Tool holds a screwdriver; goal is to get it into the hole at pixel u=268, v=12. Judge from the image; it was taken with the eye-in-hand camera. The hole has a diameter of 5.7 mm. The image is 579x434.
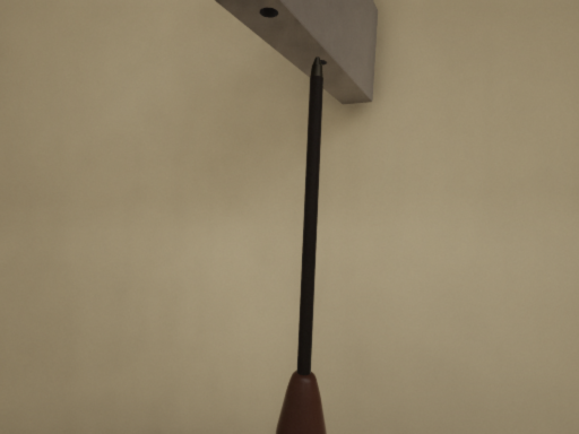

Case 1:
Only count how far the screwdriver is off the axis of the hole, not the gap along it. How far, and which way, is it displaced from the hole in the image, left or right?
16 mm right
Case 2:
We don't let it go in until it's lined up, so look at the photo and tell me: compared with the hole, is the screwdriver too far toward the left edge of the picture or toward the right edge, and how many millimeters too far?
Toward the right edge, 16 mm
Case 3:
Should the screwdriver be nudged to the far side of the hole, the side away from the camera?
No
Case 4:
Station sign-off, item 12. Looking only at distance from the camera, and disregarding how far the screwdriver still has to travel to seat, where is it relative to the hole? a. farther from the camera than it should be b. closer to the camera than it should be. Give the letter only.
a
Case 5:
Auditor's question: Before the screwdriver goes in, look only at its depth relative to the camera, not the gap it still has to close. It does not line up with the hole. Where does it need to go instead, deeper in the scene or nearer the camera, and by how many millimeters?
Nearer the camera, 10 mm
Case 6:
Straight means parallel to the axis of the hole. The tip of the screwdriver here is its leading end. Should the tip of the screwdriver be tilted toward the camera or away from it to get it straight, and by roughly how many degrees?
Toward the camera, 5°
